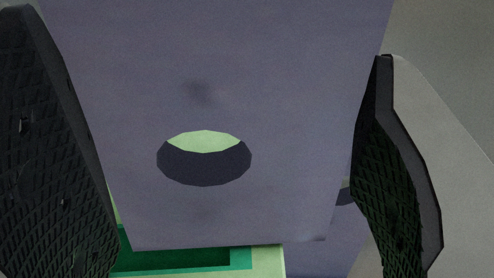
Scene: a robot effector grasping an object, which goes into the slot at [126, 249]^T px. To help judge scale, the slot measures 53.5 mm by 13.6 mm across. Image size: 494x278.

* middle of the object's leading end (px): (228, 229)
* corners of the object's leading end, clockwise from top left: (135, 219), (320, 209), (325, 240), (133, 251)
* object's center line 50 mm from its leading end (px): (216, 98)
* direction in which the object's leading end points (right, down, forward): [0.02, 0.62, 0.79]
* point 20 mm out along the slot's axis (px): (109, 200)
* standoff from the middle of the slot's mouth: 3.4 mm
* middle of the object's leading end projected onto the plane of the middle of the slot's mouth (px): (229, 237)
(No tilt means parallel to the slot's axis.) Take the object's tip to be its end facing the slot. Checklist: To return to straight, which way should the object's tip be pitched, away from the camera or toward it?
The tip should be pitched 7.6° toward the camera.
